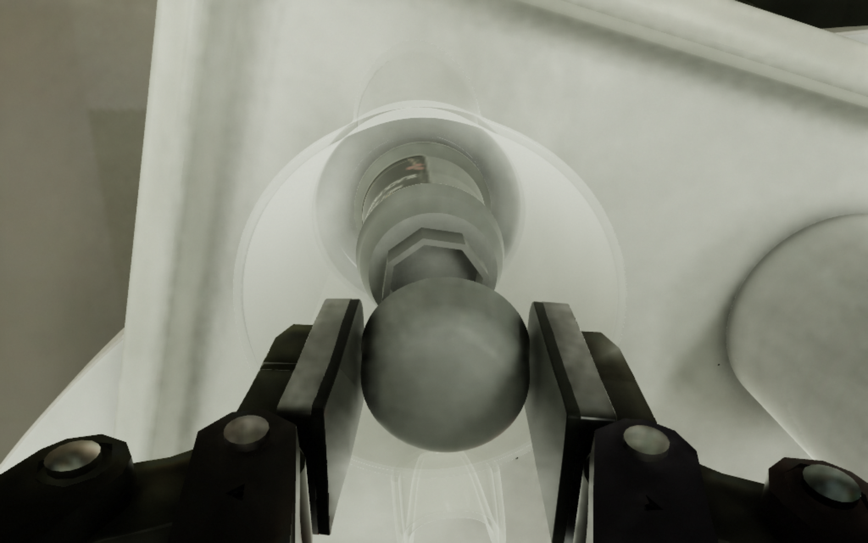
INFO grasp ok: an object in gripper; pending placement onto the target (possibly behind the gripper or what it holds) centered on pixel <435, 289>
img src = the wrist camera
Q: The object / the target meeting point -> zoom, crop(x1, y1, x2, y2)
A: crop(280, 170, 600, 490)
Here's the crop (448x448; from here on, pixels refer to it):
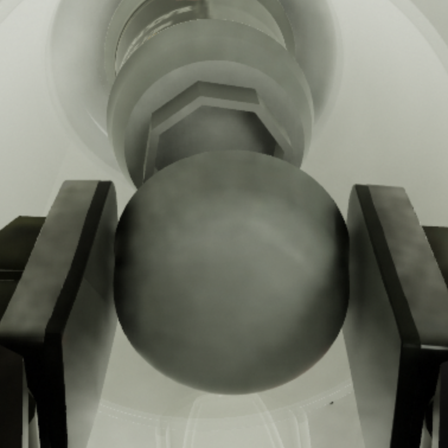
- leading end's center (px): (231, 258)
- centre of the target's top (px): (217, 167)
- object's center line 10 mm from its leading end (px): (230, 301)
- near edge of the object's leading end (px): (214, 150)
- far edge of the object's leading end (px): (247, 355)
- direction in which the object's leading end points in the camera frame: [0.03, -0.40, 0.92]
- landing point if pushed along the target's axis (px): (217, 168)
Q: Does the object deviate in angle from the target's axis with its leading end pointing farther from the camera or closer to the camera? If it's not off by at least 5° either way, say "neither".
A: neither
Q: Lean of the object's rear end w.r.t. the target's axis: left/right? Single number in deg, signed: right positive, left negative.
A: -5
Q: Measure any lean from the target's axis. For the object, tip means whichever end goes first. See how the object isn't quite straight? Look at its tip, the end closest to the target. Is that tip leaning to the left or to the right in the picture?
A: Right
